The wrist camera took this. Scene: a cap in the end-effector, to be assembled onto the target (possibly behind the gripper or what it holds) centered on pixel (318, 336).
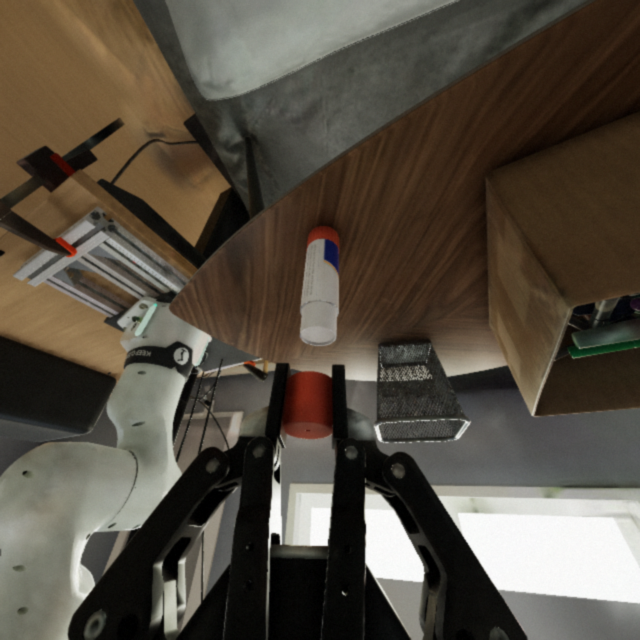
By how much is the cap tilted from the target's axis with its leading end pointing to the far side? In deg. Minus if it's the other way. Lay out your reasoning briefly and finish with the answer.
If it were straight, the cap would be seen about 69° from end-on
It's seen about 61° from end-on
Its rear end leans 69 - 61 = 8° to the near side, so its leading end points to the far side
=> 8

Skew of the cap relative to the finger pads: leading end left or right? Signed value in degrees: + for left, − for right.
-1

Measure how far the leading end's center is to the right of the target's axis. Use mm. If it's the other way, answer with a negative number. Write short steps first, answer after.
Leading end at (311,383), target at (318,336)
Gap along the axis ≈ 29.9 mm
Pushed straight on, it lands at (314,338)
Its miss has a component of 3.9 px left
Scale that way ≈ 1.59 px/mm
Offset = 3.9 / 1.59 = 2.5 mm
=> -2.5

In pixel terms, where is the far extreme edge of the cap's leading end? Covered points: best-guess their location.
(310,394)

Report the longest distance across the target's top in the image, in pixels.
37

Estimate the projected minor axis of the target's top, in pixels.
19

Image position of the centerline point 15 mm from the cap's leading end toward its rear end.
(309,409)

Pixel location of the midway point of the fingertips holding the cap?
(311,372)

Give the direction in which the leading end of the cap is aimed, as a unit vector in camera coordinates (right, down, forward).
[0.04, -0.73, 0.68]

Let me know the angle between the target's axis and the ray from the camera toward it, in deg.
58

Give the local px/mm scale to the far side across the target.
0.8

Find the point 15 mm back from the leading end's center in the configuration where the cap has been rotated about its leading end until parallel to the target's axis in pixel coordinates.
(309,410)

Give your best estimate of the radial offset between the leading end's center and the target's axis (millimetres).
3.0
